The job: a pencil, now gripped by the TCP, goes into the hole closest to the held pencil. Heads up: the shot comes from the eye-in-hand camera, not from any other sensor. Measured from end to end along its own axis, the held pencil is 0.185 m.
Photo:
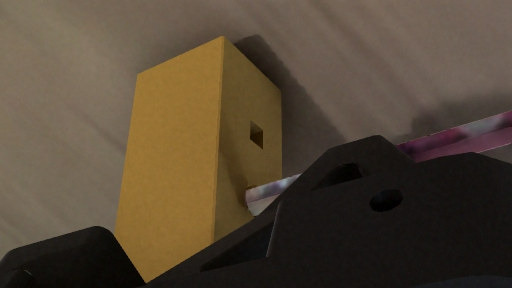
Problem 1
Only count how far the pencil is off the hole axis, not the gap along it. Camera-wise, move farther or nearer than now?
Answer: Farther
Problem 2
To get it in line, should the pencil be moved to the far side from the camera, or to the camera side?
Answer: To the far side from the camera, 4.7 mm.
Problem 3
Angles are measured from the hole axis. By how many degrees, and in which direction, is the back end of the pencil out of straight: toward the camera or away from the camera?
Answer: 9°, away from the camera
